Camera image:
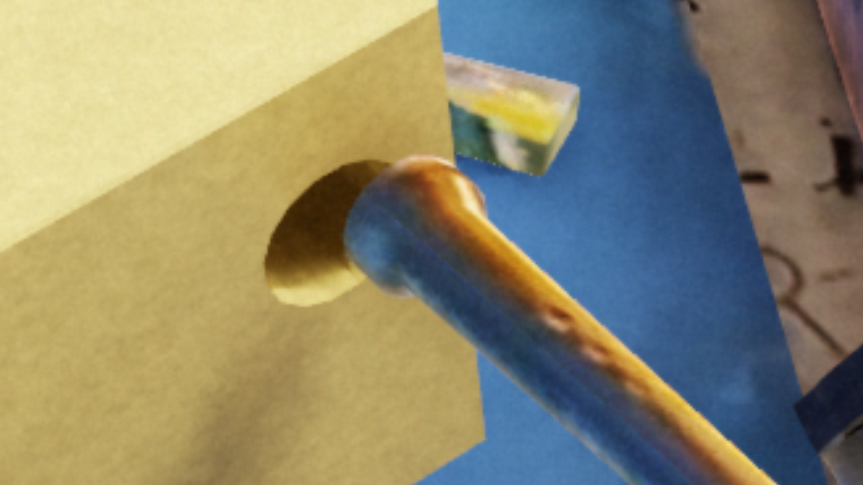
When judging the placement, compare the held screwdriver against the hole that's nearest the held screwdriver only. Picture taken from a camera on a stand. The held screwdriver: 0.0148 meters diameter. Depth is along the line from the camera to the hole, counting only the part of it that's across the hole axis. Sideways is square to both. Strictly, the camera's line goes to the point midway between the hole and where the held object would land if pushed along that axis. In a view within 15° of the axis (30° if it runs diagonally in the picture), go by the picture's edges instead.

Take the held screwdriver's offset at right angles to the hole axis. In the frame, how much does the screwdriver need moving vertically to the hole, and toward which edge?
6.2 mm, toward the bottom edge

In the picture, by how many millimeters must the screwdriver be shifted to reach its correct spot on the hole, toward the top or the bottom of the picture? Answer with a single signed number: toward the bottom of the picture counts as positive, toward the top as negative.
+6.2 mm

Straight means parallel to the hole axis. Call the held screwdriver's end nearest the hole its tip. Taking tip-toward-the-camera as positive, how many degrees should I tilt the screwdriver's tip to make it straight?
1.5 degrees
